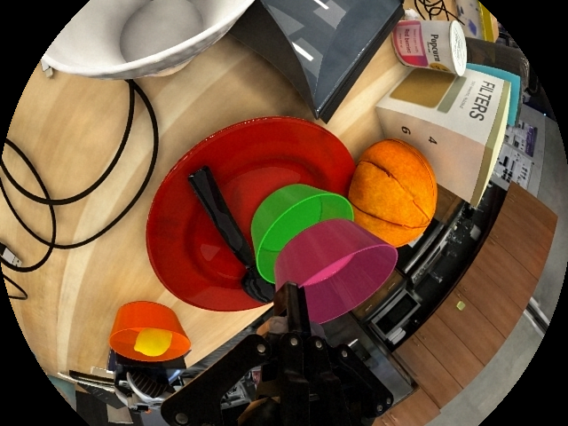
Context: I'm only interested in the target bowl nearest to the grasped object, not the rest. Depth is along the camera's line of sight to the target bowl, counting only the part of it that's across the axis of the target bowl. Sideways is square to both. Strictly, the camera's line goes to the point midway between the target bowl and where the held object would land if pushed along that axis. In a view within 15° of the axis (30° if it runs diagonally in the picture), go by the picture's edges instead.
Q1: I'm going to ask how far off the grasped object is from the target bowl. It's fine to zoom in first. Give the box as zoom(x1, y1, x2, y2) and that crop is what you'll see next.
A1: zoom(210, 170, 370, 330)
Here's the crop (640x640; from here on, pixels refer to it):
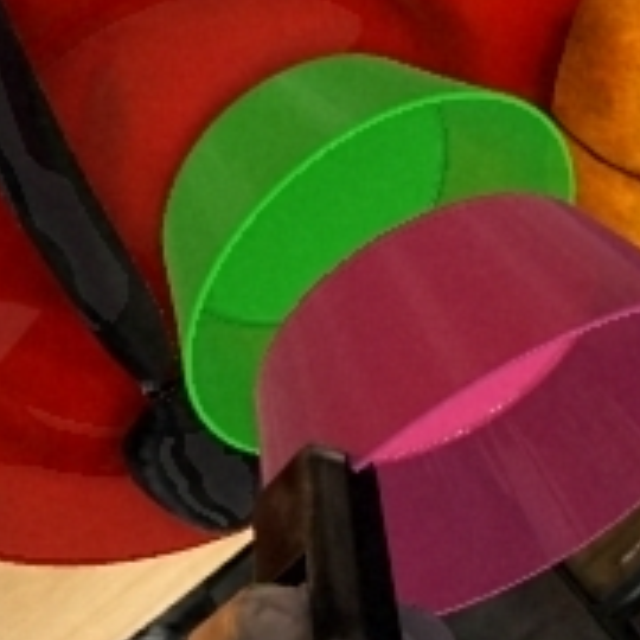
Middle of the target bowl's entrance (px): (400, 298)
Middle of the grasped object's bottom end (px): (437, 341)
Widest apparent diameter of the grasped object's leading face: 378 px
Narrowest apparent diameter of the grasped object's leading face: 209 px
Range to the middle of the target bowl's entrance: 20.7 cm
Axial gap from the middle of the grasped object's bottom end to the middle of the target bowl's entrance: 15.8 mm
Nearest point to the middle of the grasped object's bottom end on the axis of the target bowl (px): (435, 337)
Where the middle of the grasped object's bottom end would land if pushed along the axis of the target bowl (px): (402, 302)
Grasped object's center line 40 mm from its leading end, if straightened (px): (538, 453)
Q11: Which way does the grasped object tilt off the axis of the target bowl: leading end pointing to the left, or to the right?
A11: Right
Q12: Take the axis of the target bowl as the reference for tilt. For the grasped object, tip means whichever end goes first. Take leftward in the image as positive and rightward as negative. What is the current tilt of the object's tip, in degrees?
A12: -9°
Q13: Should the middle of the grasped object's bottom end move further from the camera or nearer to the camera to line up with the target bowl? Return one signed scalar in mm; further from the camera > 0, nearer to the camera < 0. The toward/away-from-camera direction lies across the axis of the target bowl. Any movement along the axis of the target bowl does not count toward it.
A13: -1.9
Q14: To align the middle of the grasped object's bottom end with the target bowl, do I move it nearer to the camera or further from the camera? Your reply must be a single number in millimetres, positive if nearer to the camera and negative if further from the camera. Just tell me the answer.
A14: 1.9
